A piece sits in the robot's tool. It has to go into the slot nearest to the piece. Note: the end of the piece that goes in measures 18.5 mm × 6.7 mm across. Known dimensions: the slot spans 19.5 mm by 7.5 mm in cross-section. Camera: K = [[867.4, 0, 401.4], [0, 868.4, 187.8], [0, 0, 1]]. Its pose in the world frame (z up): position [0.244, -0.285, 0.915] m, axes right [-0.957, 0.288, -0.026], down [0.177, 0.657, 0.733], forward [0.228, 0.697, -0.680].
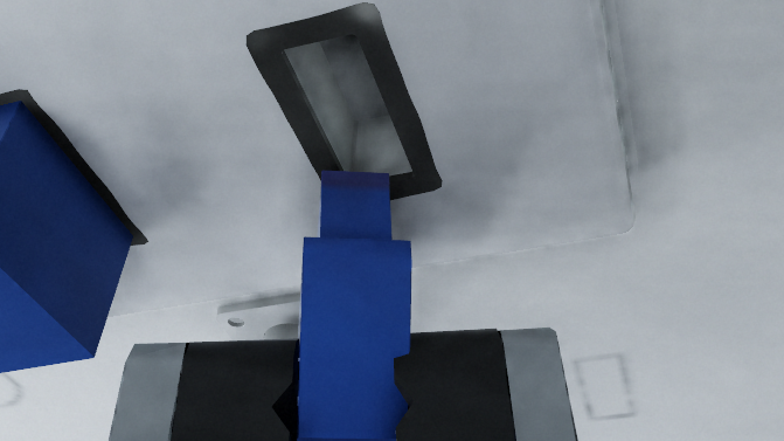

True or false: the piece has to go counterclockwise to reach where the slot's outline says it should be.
True.
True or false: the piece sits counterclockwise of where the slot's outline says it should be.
False.
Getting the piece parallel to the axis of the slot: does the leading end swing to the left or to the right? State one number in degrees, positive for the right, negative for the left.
4
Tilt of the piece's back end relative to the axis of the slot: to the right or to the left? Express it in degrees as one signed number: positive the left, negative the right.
-4
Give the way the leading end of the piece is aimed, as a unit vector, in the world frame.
[0.06, -0.03, -1.00]
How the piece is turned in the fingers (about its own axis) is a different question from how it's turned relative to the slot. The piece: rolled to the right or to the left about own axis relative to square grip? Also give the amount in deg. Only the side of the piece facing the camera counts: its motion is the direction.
Right, 8 degrees
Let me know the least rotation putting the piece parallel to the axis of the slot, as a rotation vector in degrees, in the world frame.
[2, 4, 0]
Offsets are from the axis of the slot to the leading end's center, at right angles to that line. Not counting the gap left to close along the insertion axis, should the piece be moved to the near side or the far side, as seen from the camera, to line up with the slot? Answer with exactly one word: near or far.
near
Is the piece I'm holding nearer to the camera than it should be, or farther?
It's farther than it should be.
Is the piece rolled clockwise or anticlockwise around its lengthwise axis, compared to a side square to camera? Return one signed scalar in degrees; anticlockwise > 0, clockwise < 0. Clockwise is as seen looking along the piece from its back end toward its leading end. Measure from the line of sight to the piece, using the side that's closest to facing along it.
-4
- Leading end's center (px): (348, 230)
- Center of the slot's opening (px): (352, 118)
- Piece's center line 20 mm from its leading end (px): (349, 400)
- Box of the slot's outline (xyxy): [278, 32, 416, 190]
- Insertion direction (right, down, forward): [0.03, -0.73, 0.68]
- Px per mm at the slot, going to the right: 10.2
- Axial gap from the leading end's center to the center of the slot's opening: 0.33 cm
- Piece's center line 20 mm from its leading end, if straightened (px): (333, 399)
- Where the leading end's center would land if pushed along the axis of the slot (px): (350, 207)
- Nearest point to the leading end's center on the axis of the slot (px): (350, 141)
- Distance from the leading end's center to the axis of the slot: 1.32 cm
